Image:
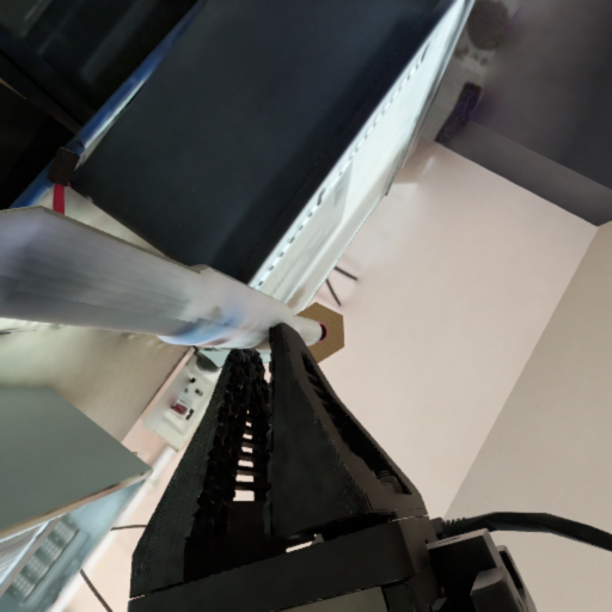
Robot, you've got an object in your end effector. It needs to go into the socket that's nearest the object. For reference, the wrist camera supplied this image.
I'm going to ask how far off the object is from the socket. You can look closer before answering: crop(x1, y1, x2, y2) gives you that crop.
crop(240, 300, 360, 420)
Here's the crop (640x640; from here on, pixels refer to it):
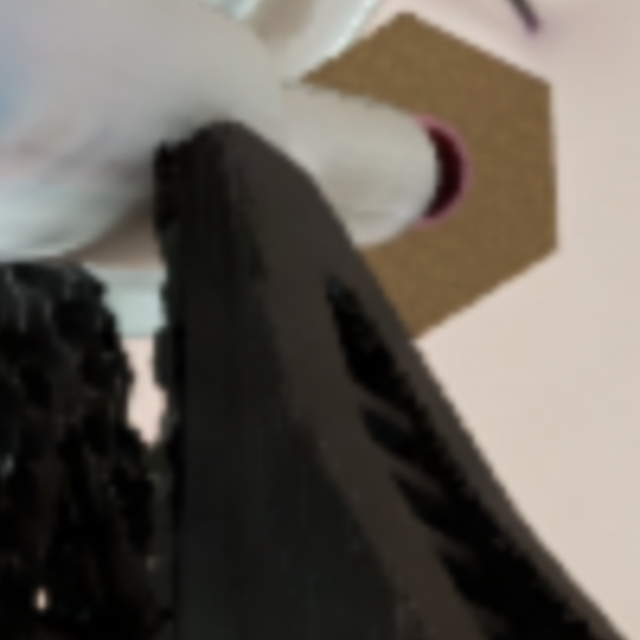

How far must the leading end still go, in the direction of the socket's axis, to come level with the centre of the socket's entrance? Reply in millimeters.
Unclear from nearly end-on: roughly 111 to 146 mm. A look from the side would settle it.
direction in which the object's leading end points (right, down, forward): [0.36, 0.17, 0.92]

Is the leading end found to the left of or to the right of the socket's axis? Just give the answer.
right

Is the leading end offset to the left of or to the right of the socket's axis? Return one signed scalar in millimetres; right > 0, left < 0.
7

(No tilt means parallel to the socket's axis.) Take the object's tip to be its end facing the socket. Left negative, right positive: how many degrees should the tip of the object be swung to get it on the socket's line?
-14°
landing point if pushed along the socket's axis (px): (449, 179)
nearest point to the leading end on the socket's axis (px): (302, 163)
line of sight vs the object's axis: 21°
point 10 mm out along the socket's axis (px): (407, 172)
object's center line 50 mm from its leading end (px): (158, 120)
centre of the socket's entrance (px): (411, 172)
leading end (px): (366, 174)

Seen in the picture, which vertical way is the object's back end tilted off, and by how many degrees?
Up, 5°

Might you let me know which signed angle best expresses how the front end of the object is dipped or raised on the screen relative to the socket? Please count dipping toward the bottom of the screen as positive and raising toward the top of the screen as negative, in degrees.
+5°
